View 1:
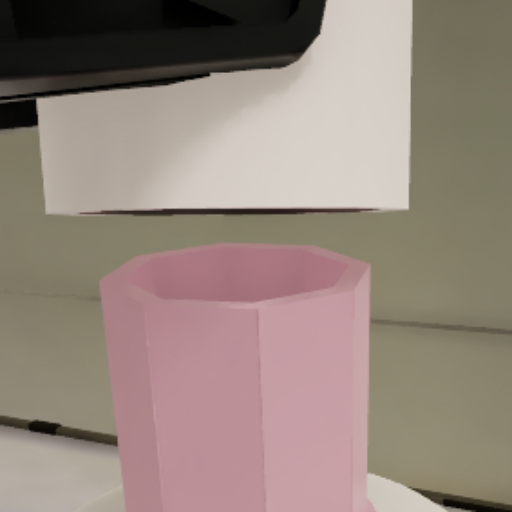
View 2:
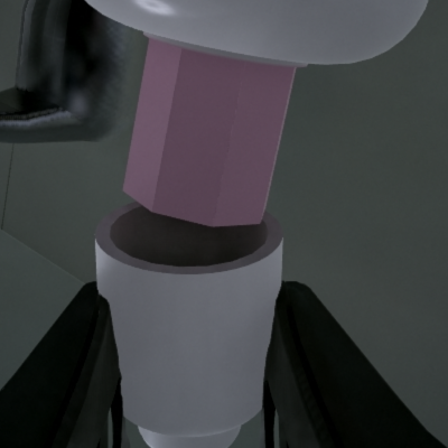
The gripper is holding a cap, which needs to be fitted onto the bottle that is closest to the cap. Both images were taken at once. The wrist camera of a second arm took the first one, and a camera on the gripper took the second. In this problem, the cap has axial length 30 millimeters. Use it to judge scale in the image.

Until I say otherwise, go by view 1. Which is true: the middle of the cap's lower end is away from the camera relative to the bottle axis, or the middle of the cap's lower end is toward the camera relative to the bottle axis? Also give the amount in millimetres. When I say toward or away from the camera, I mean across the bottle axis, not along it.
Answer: 0 mm
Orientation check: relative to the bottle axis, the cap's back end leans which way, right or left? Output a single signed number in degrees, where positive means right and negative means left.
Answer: 1.4
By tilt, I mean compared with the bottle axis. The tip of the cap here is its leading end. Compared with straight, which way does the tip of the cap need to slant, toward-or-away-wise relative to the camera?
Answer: Away from the camera
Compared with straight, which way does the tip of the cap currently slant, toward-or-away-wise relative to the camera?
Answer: Toward the camera
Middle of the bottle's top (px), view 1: [235, 271]
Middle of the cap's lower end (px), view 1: [229, 212]
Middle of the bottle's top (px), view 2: [196, 199]
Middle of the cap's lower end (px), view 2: [189, 229]
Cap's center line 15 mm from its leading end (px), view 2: [189, 333]
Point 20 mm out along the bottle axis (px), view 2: [168, 343]
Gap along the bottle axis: 4 mm
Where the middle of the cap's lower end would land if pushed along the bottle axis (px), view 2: [194, 200]
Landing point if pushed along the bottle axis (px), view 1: [233, 272]
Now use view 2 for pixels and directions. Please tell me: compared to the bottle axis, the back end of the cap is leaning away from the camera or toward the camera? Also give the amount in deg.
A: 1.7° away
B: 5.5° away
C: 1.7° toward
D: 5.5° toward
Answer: B
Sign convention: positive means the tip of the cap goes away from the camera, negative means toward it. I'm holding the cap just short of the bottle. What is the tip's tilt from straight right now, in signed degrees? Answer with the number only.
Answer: -5.5
